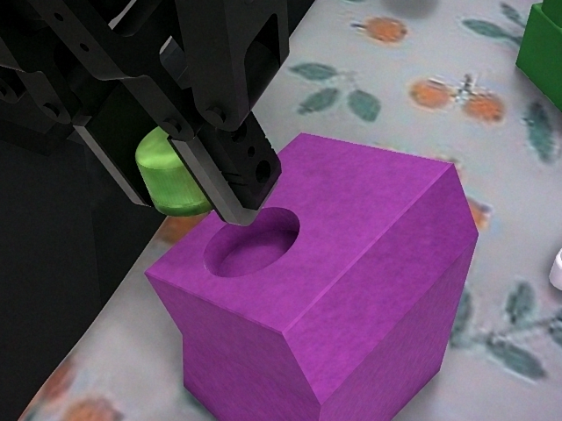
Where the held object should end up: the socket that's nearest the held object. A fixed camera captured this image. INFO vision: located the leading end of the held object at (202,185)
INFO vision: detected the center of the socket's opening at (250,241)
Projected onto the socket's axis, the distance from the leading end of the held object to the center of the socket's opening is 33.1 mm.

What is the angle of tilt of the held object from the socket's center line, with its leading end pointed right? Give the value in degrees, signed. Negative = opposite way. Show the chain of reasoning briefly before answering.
Leading end at (202,185)
10 mm back along its center line: (190,157)
If it were straight, that would be at (187,158)
The difference has a component of 3.1 px right
At about 3.48 px/mm, that's 3.1 / 3.48 = 0.9 mm
Its tail end leans asin(0.9 / 10) = 5° that way, so its leading end points left
So: -5

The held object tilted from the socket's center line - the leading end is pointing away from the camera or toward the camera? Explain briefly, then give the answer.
If it were straight, the held object would be seen about 61° from end-on
It's seen about 59° from end-on
Its tail end leans 61 - 59 = 2° toward the camera, so its leading end points away from the camera
So: away

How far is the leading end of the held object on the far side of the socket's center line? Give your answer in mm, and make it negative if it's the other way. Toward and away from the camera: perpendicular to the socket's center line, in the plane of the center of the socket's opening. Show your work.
Leading end at (202,185), socket at (250,241)
Gap along the axis ≈ 33.1 mm
Pushed straight in, it lands at (246,267)
Its miss has a component of 21.0 px toward the camera
Scale that way ≈ 1.74 px/mm
Offset = 21.0 / 1.74 = 12.1 mm
So: -12.1

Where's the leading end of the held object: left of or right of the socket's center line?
left
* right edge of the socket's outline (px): (297,216)
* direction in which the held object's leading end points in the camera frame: [0.28, 0.78, 0.56]
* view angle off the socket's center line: 57°
